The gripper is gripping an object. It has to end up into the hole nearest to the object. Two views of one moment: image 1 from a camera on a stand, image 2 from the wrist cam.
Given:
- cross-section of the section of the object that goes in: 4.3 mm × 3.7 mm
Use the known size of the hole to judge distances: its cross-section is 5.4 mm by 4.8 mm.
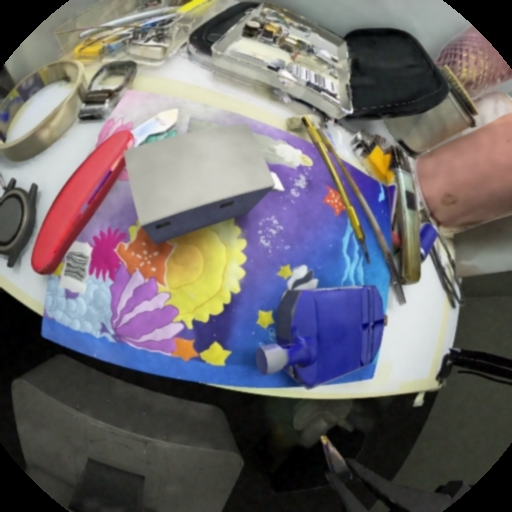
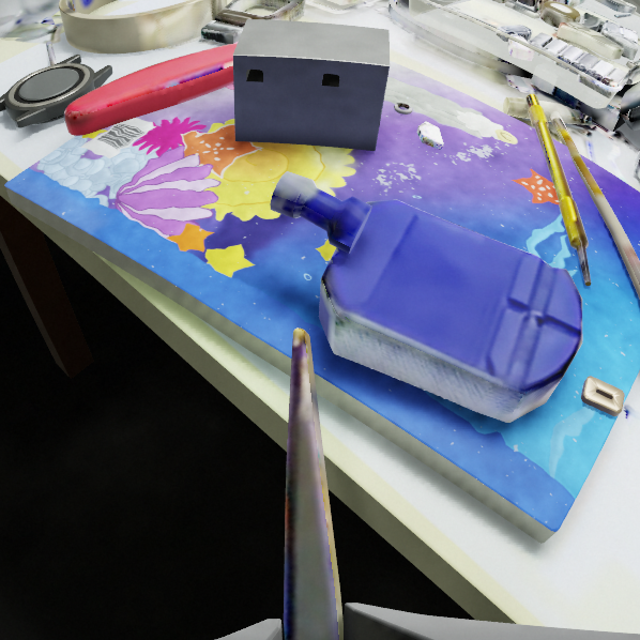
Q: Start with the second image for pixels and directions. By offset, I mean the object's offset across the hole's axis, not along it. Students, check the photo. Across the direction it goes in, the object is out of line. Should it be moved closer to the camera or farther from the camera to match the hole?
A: Farther
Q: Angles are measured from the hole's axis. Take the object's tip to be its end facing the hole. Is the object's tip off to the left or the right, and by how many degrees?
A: The left, 7.3°
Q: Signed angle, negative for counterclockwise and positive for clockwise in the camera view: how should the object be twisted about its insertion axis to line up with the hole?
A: 22.1°
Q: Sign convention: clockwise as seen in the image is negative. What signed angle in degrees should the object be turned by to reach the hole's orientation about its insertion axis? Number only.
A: -22.1
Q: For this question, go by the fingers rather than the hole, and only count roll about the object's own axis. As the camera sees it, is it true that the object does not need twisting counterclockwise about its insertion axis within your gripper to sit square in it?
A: Yes
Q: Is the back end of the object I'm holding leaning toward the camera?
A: No.
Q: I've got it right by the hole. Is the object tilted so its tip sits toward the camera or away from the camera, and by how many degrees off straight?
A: Tip toward the camera, 13.5°
